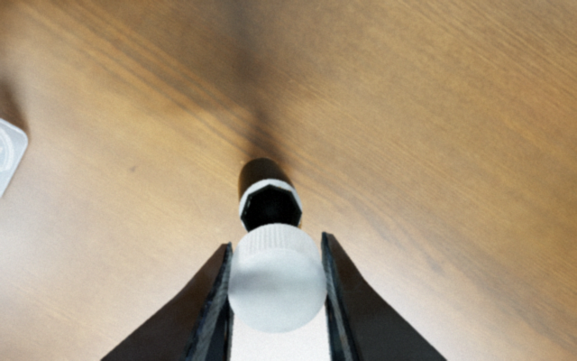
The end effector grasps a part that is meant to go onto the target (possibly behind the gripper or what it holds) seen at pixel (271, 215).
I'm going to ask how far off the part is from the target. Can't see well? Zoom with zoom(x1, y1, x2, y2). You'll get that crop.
zoom(180, 140, 400, 360)
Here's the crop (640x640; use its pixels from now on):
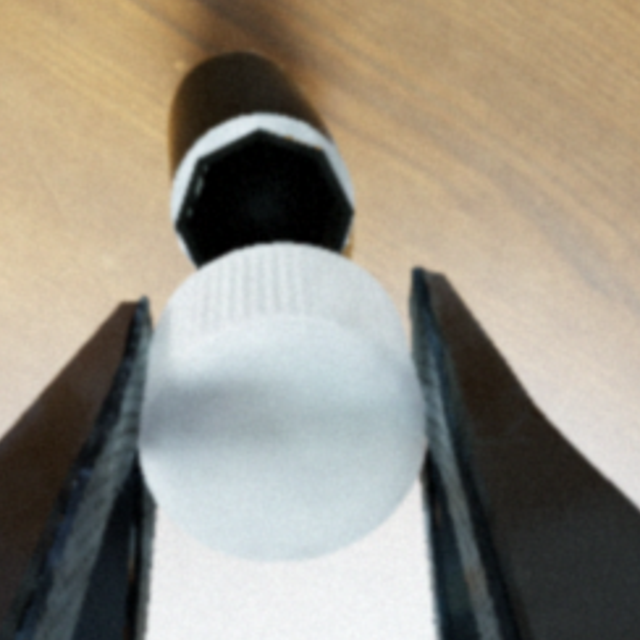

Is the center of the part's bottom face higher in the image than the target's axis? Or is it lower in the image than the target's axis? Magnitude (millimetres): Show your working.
Leading end at [279, 360], target at [265, 218]
Gap along the axis ≈ 18.1 mm
Pushed straight on, it lands at [275, 320]
Its miss has a component of 102.4 px toward the bottom of the picture
Scale that way ≈ 7.08 px/mm
Offset = 102.4 / 7.08 = 14.5 mm
=> Lower, 14.5 mm

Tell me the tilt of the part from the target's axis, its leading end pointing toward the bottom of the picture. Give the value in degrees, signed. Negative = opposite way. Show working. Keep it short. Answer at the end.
Leading end at [279, 360]
10 mm back along its center line: [283, 411]
If it were straight, that would be at [282, 389]
The difference has a component of 23.1 px toward the bottom of the picture
At about 9.21 px/mm, that's 23.1 / 9.21 = 2.5 mm
Its back end leans asin(2.5 / 10) = 14° that way, so its leading end points toward the top of the picture
=> -14

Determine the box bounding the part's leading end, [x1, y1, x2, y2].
[149, 242, 405, 469]

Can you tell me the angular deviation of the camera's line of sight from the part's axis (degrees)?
32°

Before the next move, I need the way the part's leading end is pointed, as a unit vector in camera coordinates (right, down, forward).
[-0.08, -0.27, 0.96]

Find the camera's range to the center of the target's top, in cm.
11.9 cm
